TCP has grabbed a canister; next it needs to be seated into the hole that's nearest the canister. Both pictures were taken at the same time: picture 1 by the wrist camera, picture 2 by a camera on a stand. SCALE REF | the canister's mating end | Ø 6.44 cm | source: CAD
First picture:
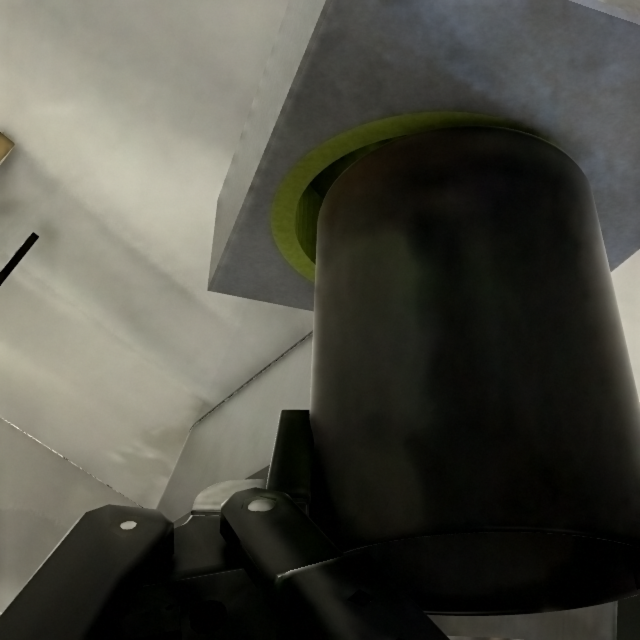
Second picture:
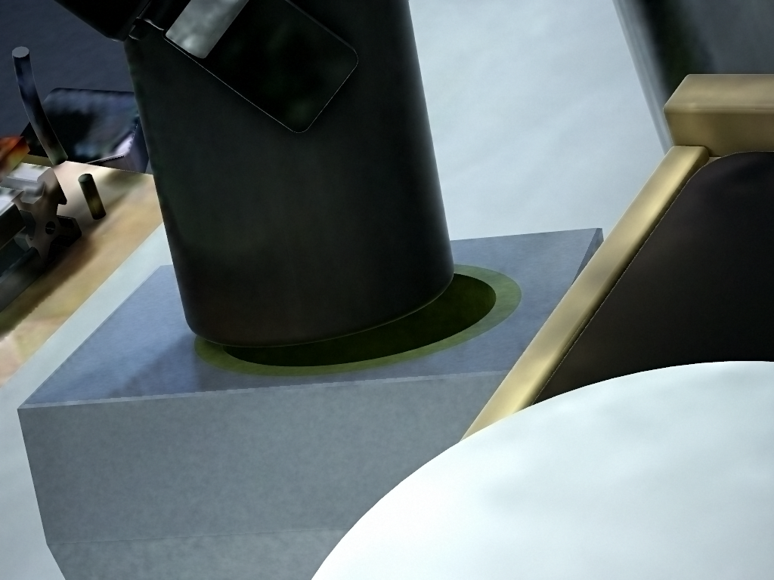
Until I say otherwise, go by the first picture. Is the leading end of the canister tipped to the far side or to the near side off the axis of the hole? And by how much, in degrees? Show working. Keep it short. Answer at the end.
Leading end at [451, 219]
50 mm back along its center line: [468, 412]
If it were straight, that would be at [466, 414]
The difference has a component of 2.4 px to the near side
At about 1.93 px/mm, that's 2.4 / 1.93 = 1.2 mm
Its rear end leans asin(1.2 / 50) = 1° that way, so its leading end points to the far side
=> far side, 1°

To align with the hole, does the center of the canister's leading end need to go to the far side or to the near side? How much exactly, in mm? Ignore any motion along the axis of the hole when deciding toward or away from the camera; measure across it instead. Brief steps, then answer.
The first picture: leading end at [451, 219], hole at [424, 226]
The second picture: leading end at [321, 301], hole at [357, 316]
Let g be the gap along the axis, d the offset away from the first picture's camera, and s the offset to the right in the first picture
s ≈ 6.4 mm
In the first picture it looks -1.2 mm out along the axis: 0.8 g + 0.6 d - 0.01 s = -1.2
In the second picture it looks -7.6 mm across the axis (right is positive): 0.98 d - 0.22 s = -7.6
Solving: g = 3.3 mm, d = -6.3 mm
=> far side, 6.3 mm
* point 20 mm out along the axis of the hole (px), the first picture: [428, 294]
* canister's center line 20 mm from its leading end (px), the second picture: [305, 221]
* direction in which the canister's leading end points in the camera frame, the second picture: [0.18, 0.94, 0.30]
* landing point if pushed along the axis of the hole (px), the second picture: [324, 315]
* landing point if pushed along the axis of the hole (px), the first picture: [450, 207]
